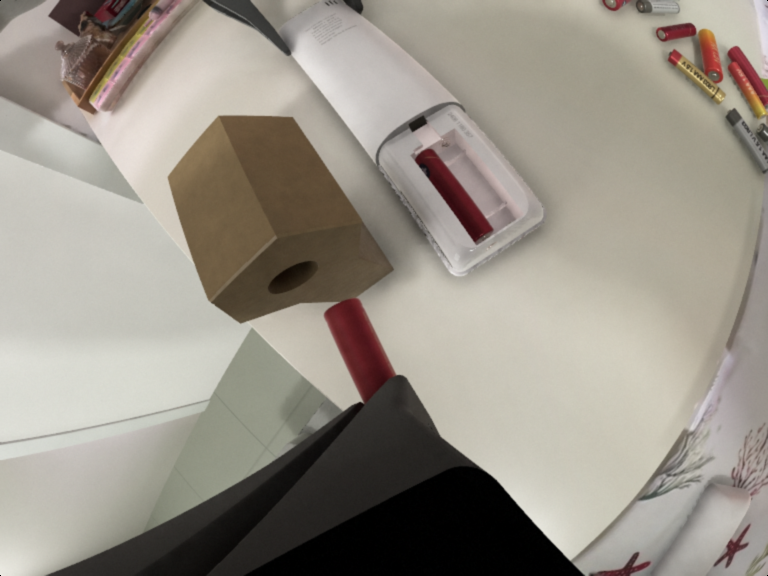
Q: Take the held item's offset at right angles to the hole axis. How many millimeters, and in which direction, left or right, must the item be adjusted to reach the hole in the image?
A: 7 mm, left
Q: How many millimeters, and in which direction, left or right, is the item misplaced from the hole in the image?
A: 7 mm, right
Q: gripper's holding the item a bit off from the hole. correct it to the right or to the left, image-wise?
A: to the left
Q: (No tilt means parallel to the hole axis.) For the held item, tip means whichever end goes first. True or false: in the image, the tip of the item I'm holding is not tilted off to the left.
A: True
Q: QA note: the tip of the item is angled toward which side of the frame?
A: Right
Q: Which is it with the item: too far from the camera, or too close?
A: Too close to the camera, 2 mm.
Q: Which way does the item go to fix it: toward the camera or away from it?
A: Away from the camera, 2 mm.
